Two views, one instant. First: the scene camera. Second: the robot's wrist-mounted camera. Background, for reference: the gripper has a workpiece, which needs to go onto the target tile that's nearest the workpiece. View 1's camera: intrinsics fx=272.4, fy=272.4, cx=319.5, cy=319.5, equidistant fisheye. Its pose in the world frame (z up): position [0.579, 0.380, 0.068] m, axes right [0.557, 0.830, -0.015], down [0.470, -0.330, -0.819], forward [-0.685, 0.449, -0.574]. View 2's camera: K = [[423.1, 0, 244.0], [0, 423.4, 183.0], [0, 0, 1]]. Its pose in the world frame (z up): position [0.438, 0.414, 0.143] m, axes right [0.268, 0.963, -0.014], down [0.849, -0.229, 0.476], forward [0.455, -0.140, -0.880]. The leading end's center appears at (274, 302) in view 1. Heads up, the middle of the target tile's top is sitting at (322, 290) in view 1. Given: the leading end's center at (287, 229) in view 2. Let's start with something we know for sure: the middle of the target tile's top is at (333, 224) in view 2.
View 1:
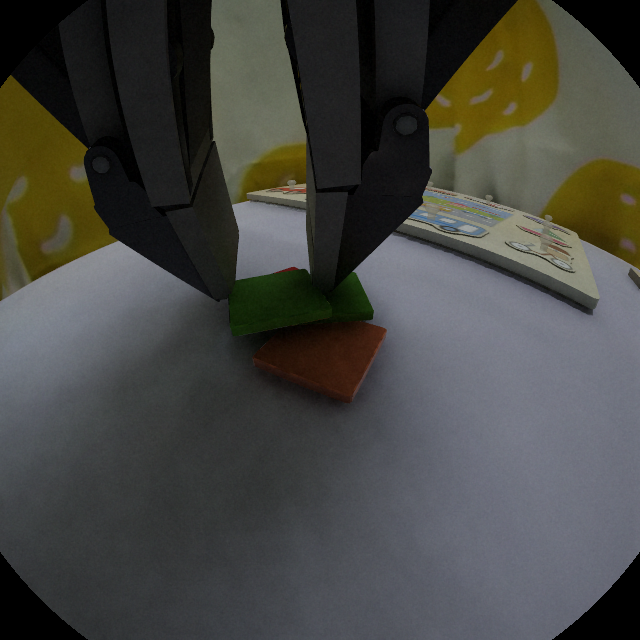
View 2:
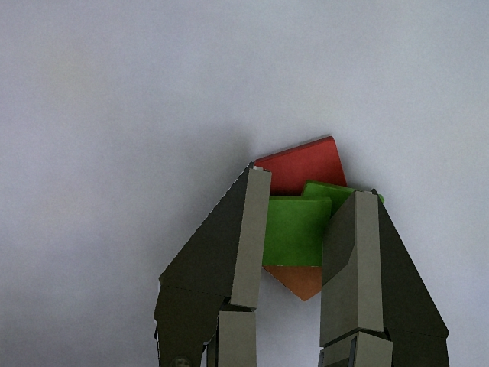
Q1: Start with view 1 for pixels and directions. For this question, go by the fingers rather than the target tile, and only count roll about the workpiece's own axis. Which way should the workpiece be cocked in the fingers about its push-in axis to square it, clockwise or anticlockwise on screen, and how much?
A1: clockwise, 12°
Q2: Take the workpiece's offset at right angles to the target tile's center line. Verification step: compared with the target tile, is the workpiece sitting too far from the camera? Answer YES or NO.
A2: NO
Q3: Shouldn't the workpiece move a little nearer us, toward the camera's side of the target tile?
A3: No
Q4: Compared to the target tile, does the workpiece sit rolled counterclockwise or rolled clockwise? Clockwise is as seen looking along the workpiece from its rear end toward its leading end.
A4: counterclockwise
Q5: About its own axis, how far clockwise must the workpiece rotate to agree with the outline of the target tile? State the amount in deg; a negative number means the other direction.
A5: 12
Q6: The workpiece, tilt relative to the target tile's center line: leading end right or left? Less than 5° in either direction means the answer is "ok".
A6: ok
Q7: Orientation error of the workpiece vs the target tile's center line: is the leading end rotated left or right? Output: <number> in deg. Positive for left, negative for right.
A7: 0
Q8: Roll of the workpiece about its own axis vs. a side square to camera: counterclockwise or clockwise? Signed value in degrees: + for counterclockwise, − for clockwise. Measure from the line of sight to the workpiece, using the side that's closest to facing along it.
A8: 6
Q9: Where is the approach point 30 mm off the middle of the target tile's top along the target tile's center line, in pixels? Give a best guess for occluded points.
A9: (321, 190)
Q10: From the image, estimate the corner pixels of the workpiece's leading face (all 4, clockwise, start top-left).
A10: (229, 289), (306, 276), (332, 317), (232, 338)
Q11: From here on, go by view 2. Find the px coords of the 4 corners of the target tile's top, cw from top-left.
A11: (307, 182), (386, 199), (357, 262), (284, 248)
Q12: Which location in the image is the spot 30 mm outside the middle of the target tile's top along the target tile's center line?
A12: (353, 288)
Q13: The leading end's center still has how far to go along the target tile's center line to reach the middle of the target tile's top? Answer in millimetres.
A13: 0 mm
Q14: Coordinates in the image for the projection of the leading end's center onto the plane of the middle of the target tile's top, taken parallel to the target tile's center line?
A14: (287, 229)
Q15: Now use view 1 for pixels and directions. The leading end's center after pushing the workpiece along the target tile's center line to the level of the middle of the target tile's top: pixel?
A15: (274, 302)
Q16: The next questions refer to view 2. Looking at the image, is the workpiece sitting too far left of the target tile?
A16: Yes
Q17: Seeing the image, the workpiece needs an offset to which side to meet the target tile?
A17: The right
